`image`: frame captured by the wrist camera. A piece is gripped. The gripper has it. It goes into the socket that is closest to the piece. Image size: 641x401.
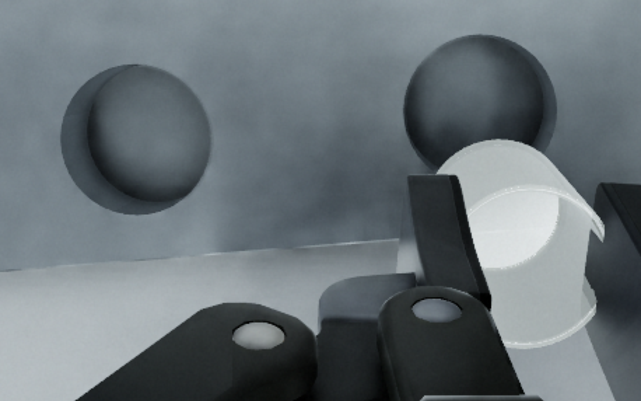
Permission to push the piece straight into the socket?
Not yet. Tilt the piece's rear end 4.2° to the left and 9.6° toward the top of the picture, pivoting on its leading end. Shift the piece 2 mm to the left and 15 mm toward the top of the picture. Then slide it straight in.

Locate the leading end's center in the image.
(495, 207)

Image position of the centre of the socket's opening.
(480, 111)

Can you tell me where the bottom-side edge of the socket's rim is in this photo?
(479, 187)

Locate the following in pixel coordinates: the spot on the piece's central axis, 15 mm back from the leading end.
(511, 236)

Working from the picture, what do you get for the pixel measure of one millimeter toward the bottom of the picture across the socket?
6.2

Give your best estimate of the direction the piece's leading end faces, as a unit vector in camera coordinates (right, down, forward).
[-0.04, -0.24, 0.97]

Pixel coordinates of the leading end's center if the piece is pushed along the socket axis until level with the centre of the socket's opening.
(493, 203)

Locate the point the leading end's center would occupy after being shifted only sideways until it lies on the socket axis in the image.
(482, 112)
